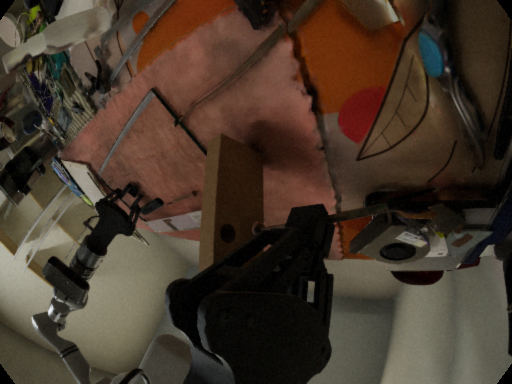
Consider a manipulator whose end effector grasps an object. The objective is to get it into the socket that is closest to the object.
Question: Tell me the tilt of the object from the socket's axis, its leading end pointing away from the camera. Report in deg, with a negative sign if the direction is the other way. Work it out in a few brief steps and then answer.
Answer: Leading end at (255, 230)
50 mm back along its center line: (333, 215)
If it were straight, that would be at (331, 218)
The difference has a component of 3.0 px away from the camera
At about 0.75 px/mm, that's 3.0 / 0.75 = 4.0 mm
Its back end leans asin(4.0 / 50) = 5° that way, so its leading end points towards the camera
=> -5
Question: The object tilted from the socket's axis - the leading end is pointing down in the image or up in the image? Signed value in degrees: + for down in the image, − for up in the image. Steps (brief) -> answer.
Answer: Leading end at (255, 230)
50 mm back along its center line: (333, 215)
If it were straight, that would be at (331, 218)
The difference has a component of 2.5 px up in the image
At about 2.03 px/mm, that's 2.5 / 2.03 = 1.2 mm
Its back end leans asin(1.2 / 50) = 1° that way, so its leading end points down in the image
=> 1
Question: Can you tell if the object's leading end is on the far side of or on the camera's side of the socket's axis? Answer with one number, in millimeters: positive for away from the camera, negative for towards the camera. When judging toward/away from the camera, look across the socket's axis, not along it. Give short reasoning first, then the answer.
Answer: Leading end at (255, 230), socket at (228, 233)
Gap along the axis ≈ 17.8 mm
Pushed straight in, it lands at (236, 232)
Its miss has a component of 8.7 px away from the camera
Scale that way ≈ 1.14 px/mm
Offset = 8.7 / 1.14 = 7.6 mm
=> 7.6
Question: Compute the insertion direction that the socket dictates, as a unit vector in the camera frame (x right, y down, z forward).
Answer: [-0.73, 0.22, 0.65]
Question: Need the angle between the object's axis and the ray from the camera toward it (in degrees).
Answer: 52 degrees
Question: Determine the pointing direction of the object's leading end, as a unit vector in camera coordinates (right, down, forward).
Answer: [-0.78, 0.24, 0.59]
